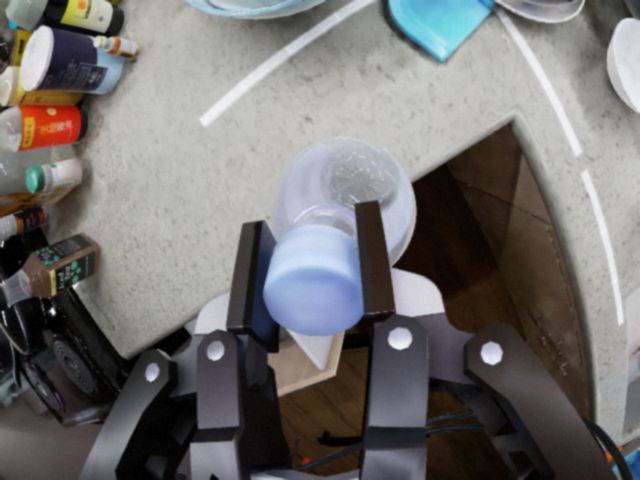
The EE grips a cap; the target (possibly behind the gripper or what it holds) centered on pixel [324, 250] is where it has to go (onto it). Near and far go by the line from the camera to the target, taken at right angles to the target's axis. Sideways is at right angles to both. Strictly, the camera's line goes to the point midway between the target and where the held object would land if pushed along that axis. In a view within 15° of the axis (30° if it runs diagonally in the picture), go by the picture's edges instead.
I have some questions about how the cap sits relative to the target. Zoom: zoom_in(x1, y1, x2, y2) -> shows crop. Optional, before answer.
zoom_in(220, 190, 400, 370)
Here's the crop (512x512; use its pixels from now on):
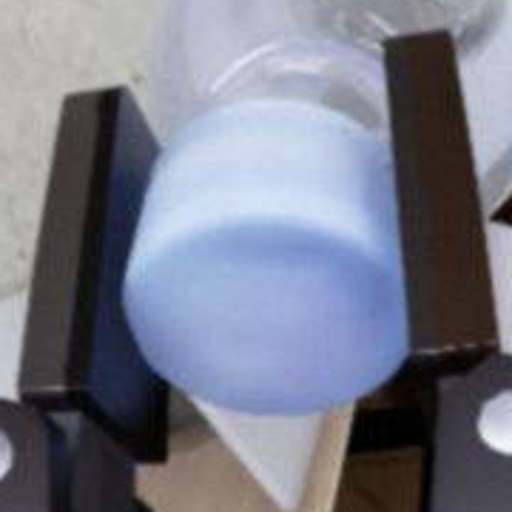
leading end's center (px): (278, 210)
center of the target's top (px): (298, 172)
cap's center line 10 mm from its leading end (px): (272, 270)
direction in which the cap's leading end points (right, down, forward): [0.06, -0.56, 0.83]
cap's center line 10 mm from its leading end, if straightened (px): (260, 246)
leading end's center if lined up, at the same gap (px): (289, 189)
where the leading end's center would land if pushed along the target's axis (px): (288, 192)
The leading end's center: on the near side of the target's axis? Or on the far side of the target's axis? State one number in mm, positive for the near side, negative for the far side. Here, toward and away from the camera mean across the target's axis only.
-2.9
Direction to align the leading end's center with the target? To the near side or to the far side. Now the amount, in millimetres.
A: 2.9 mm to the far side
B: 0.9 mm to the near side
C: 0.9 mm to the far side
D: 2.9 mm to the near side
D
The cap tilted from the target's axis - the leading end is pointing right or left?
left
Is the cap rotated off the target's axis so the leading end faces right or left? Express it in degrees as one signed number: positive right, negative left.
-13
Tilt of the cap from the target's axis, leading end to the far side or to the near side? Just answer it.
near side
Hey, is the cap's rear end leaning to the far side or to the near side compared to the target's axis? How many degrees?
13° to the far side
